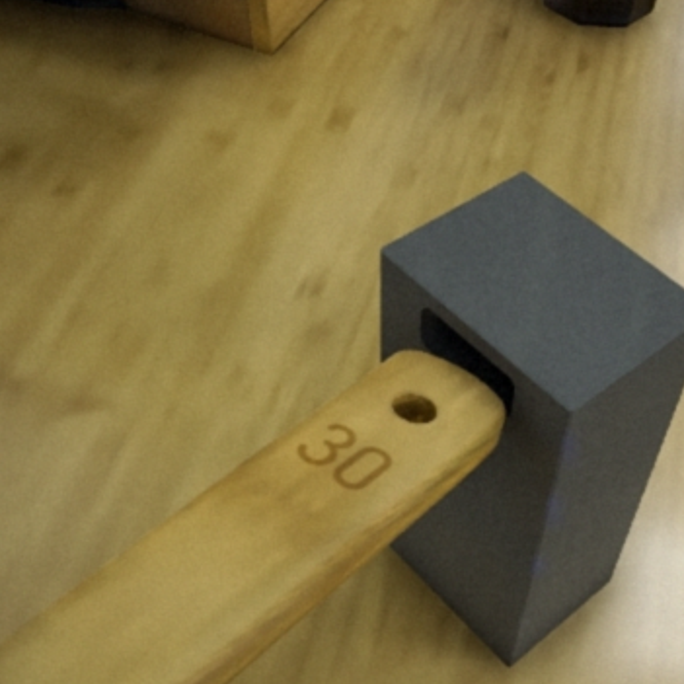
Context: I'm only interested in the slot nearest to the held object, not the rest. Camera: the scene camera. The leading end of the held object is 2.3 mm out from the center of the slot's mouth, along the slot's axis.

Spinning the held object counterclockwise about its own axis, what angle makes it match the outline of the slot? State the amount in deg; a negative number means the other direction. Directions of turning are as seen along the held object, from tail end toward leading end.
0
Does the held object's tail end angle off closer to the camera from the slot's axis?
yes
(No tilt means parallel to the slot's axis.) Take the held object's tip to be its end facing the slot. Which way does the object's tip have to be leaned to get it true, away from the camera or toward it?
Toward
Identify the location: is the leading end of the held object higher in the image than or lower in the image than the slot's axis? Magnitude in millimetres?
3.5 mm lower
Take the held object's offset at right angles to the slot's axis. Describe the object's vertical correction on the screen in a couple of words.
Move it up
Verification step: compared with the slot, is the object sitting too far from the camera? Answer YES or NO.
YES
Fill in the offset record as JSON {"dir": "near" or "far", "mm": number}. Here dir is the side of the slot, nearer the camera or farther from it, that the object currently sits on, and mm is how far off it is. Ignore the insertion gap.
{"dir": "far", "mm": 1.6}
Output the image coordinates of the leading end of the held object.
(463, 385)
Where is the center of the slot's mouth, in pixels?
(465, 361)
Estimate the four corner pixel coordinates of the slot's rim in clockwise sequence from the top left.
(421, 302), (516, 383), (509, 421), (419, 341)
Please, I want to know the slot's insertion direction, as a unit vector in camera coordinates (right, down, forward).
[0.72, -0.51, 0.46]
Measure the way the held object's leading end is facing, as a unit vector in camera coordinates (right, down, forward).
[0.53, -0.49, 0.70]
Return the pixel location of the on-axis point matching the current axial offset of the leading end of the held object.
(456, 367)
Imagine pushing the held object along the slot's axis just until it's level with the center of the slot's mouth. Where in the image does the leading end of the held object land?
(472, 379)
